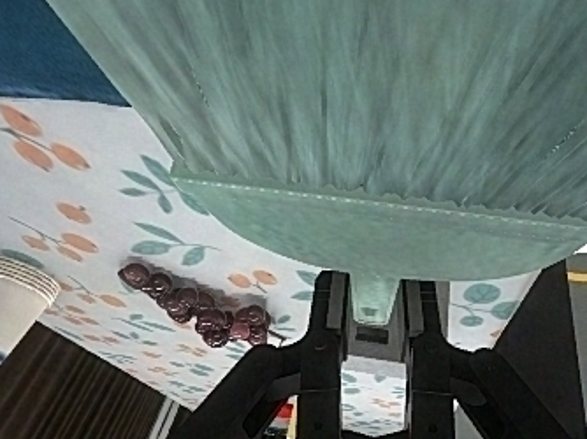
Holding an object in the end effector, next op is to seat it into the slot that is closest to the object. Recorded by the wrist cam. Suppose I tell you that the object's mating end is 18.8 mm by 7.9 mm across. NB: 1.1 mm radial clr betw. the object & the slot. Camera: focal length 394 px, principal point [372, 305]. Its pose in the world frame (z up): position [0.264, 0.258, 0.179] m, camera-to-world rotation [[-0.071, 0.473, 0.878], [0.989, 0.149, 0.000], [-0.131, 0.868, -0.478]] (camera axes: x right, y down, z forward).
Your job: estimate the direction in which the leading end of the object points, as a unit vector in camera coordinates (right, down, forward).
[-0.05, 0.29, 0.95]

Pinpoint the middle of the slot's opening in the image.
[371, 334]

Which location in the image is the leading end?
[371, 317]

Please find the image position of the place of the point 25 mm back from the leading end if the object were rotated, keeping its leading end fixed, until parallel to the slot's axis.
[374, 295]

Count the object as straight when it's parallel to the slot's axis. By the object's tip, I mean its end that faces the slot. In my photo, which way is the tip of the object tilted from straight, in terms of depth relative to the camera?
Away from the camera

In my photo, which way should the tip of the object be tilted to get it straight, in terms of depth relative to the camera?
Toward the camera

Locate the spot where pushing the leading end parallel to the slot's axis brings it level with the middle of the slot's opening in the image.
[368, 337]

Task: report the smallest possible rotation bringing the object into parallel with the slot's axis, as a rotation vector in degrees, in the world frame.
[0, -11, 0]

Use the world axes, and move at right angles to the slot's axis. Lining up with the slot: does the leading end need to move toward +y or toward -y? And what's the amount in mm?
2.0 mm +y

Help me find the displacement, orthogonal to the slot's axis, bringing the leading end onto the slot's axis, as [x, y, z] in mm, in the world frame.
[0.0, 2.0, -2.3]
